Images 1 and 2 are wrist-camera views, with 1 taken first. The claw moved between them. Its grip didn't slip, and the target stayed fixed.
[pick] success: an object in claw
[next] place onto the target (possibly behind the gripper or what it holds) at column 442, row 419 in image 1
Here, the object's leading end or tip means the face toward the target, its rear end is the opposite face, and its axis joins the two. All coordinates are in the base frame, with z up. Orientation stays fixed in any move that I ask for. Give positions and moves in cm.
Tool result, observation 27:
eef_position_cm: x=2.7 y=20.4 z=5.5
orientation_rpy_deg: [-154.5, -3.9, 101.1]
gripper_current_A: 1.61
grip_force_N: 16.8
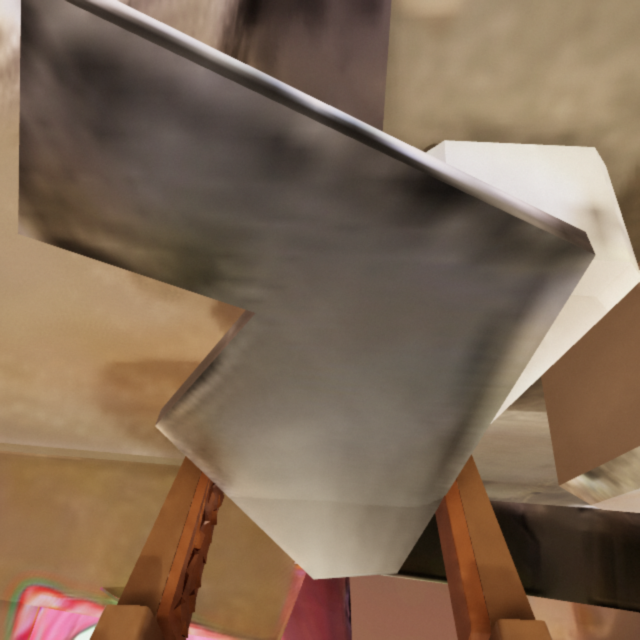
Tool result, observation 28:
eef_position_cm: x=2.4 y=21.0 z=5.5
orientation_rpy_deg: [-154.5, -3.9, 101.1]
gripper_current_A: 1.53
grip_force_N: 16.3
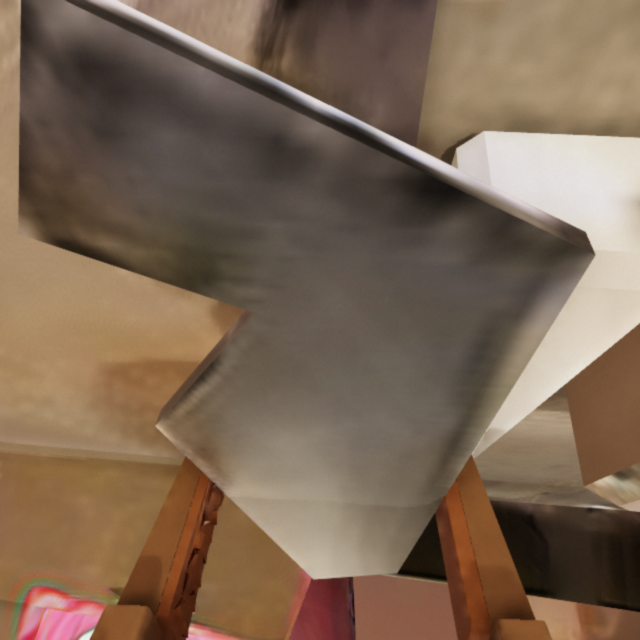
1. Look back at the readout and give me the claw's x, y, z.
x=2.4 y=21.0 z=5.5
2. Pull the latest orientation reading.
[-154.5, -3.9, 101.1]
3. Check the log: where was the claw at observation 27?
x=2.7 y=20.4 z=5.5
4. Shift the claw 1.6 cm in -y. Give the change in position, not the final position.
x=0.0 y=-1.6 z=0.0
